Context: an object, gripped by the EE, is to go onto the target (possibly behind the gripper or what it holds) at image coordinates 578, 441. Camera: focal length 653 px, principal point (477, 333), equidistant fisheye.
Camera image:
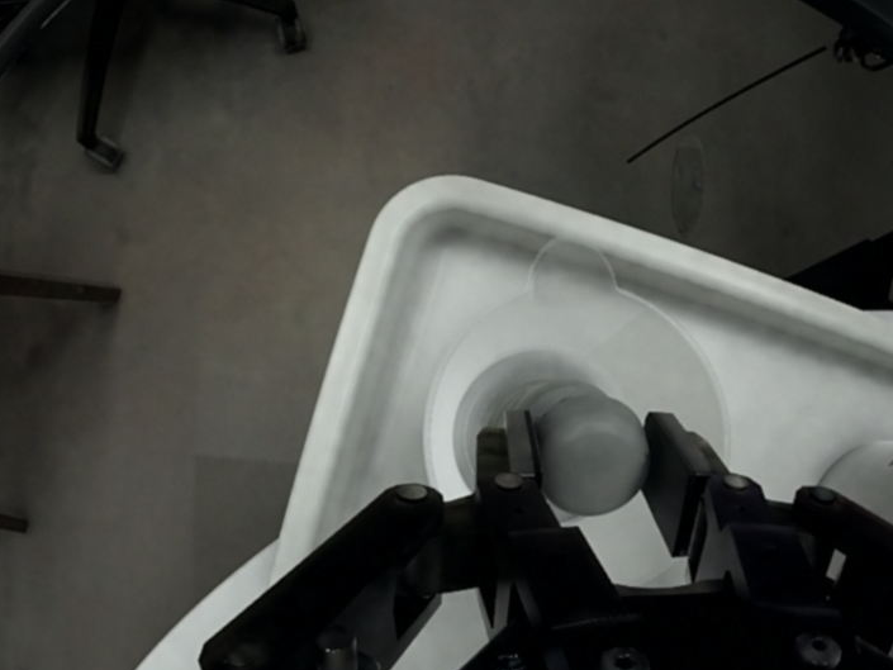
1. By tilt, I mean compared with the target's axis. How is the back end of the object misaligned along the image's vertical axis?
Tilted down
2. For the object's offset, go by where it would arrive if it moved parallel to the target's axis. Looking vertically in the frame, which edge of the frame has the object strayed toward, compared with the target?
The bottom edge
